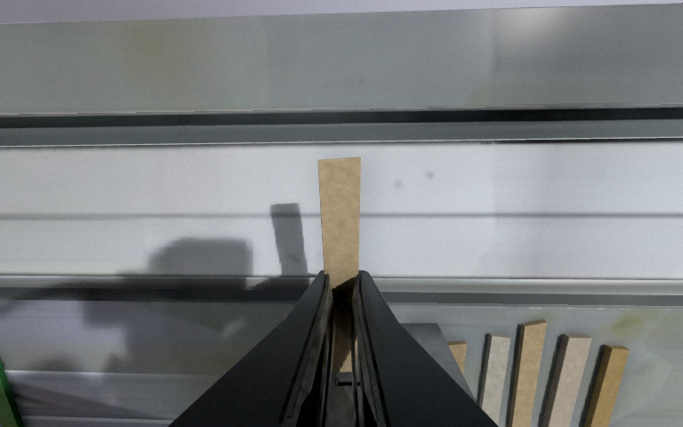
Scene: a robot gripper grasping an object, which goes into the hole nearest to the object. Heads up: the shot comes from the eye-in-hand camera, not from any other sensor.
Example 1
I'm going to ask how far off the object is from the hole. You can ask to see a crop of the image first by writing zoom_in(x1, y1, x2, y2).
zoom_in(280, 270, 420, 410)
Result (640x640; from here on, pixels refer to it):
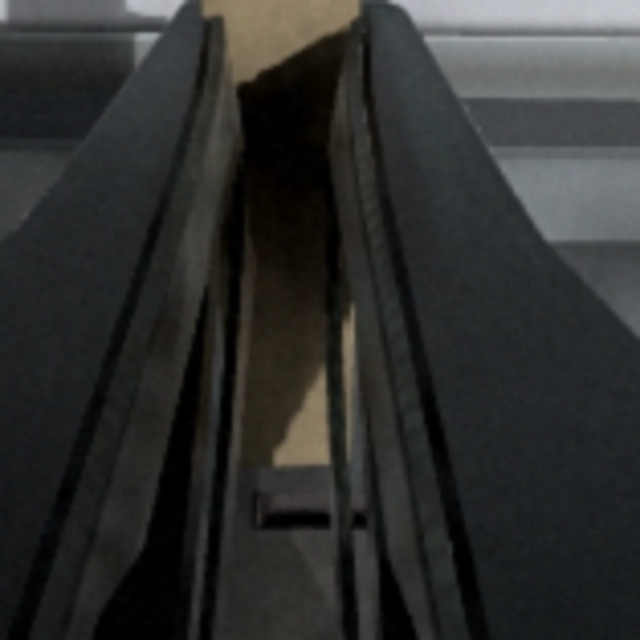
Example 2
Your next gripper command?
Tilt the object's back end 7 deg away from the camera, pivoting on its leading end. Move the object 3.3 mm right and 3.7 mm towards the camera. Then guide it straight in.
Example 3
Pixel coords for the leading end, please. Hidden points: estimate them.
(289, 455)
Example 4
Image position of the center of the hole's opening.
(325, 510)
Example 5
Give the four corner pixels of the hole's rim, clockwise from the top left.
(258, 492), (393, 494), (395, 529), (256, 527)
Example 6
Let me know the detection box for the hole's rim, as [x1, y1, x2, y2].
[256, 492, 395, 529]
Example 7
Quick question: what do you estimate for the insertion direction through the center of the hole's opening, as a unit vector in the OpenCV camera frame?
[0.02, 0.97, 0.24]
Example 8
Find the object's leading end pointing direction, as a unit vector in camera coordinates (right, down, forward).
[0.02, 0.93, 0.36]
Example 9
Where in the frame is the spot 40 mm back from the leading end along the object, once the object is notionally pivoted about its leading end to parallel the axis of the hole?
(278, 72)
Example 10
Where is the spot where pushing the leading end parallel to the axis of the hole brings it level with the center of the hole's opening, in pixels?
(289, 477)
